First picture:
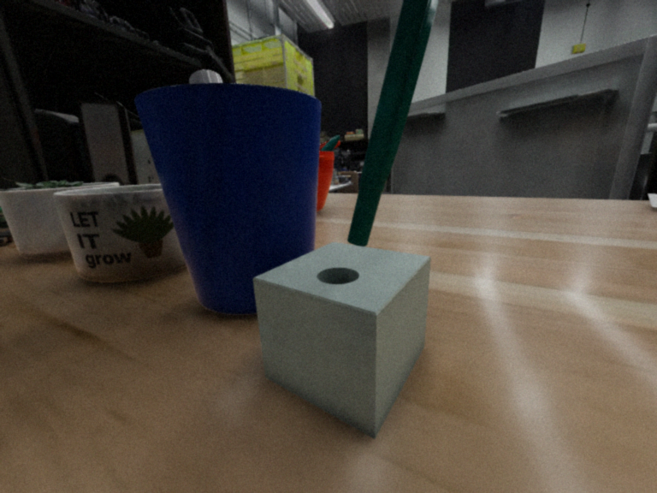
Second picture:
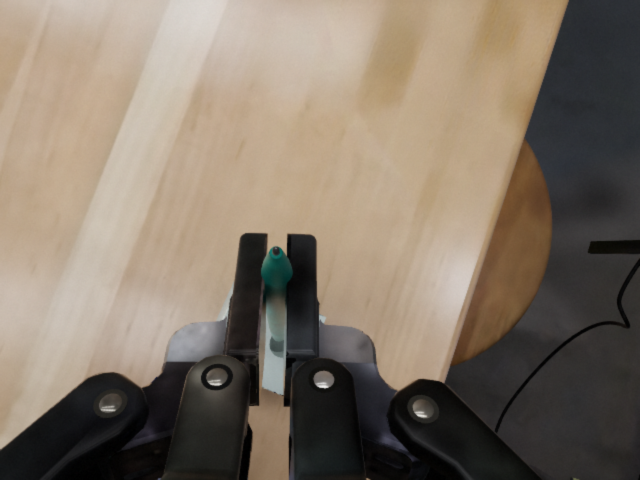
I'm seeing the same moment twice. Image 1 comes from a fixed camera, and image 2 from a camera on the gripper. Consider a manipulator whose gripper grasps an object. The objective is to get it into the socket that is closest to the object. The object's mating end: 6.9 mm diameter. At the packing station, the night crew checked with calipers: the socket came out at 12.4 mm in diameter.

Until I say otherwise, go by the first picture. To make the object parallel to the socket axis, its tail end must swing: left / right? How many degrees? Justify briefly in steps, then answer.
Leading end at (356, 244)
50 mm back along its center line: (405, 55)
If it were straight, that would be at (355, 42)
The difference has a component of 53.5 px right
At about 4.12 px/mm, that's 53.5 / 4.12 = 13.0 mm
Its tail end leans asin(13.0 / 50) = 15° that way, so its leading end points left
So: left, 15°
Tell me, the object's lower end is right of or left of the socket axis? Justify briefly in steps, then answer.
Leading end at (356, 244), socket at (338, 275)
Gap along the axis ≈ 8.7 mm
Pushed straight in, it lands at (357, 272)
Its miss has a component of 19.1 px right
Scale that way ≈ 3.38 px/mm
Offset = 19.1 / 3.38 = 5.7 mm
So: right
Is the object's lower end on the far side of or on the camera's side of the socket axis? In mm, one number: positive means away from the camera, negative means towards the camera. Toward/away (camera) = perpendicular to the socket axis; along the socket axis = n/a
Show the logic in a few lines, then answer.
Leading end at (356, 244), socket at (338, 275)
Gap along the axis ≈ 8.7 mm
Pushed straight in, it lands at (357, 272)
Its miss has a component of 3.0 px away from the camera
Scale that way ≈ 1.31 px/mm
Offset = 3.0 / 1.31 = 2.3 mm
So: 2.3
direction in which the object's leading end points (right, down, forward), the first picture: [-0.23, 0.95, 0.21]
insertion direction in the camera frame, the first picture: [0.04, 0.96, 0.29]
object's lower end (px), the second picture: (279, 334)
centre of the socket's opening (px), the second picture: (283, 344)
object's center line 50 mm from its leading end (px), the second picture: (278, 318)
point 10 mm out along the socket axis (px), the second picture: (286, 347)
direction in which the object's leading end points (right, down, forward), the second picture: [-0.06, 0.28, 0.96]
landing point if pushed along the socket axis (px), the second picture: (276, 332)
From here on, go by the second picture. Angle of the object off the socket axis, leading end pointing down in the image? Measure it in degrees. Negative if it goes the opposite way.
14
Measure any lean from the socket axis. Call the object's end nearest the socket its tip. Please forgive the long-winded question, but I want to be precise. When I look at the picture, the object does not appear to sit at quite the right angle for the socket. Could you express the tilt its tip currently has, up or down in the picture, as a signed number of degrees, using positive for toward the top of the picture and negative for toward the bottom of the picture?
-14°
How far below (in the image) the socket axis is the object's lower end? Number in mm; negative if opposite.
-5.3
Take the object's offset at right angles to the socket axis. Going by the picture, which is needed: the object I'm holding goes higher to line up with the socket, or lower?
lower
